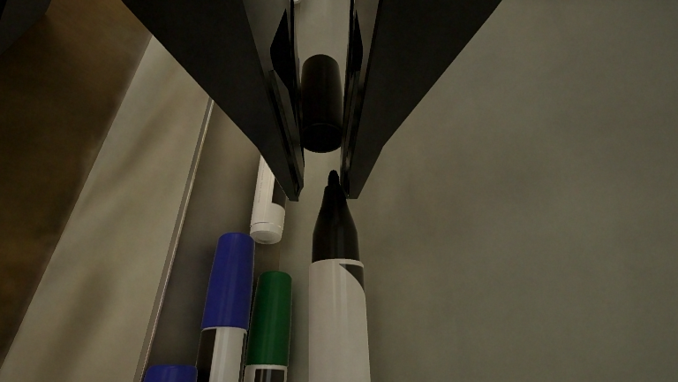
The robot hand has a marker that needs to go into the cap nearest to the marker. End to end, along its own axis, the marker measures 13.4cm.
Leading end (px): (333, 169)
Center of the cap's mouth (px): (321, 138)
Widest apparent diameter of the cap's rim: 41 px
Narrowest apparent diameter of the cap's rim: 27 px
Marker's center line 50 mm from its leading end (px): (337, 316)
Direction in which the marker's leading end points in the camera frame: [-0.03, -0.91, 0.42]
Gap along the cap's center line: 11.9 mm
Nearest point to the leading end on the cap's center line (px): (321, 164)
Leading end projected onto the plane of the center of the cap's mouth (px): (332, 143)
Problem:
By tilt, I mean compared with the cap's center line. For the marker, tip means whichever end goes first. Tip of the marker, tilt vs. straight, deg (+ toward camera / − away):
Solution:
7°
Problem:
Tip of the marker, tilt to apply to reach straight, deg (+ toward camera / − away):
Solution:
-7°
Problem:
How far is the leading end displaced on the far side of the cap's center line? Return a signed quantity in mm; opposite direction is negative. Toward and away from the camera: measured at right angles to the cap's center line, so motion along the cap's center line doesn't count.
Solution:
3.0
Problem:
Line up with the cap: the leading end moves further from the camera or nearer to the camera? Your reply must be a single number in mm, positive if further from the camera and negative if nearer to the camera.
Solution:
-3.0
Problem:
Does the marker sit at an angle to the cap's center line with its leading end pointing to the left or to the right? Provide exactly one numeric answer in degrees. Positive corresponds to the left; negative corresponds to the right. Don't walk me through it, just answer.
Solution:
1
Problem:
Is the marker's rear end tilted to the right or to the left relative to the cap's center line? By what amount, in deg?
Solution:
Right, 1 degree
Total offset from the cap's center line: 5.2 mm
